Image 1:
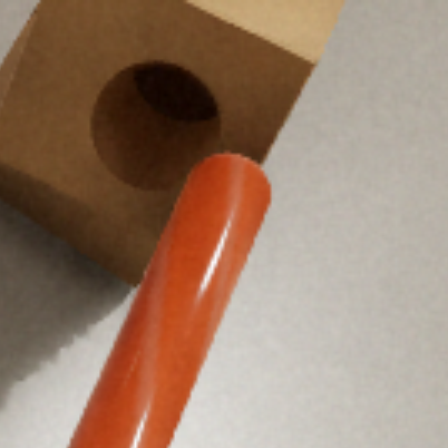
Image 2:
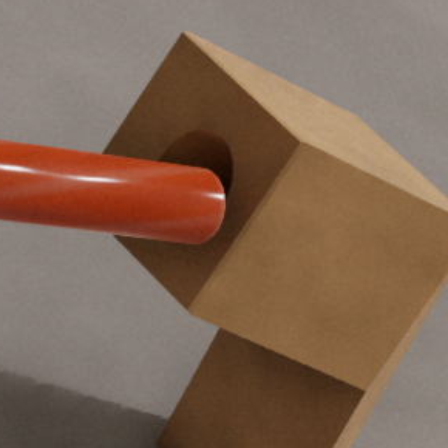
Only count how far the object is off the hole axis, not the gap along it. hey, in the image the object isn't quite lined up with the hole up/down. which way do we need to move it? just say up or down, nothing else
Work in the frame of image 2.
up

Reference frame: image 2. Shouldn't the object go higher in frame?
Yes

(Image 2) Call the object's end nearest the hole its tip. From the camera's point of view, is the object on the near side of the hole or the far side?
The near side.

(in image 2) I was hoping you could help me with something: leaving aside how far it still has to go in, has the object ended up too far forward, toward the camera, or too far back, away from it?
forward

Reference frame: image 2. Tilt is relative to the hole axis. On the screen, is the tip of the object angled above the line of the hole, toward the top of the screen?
Yes
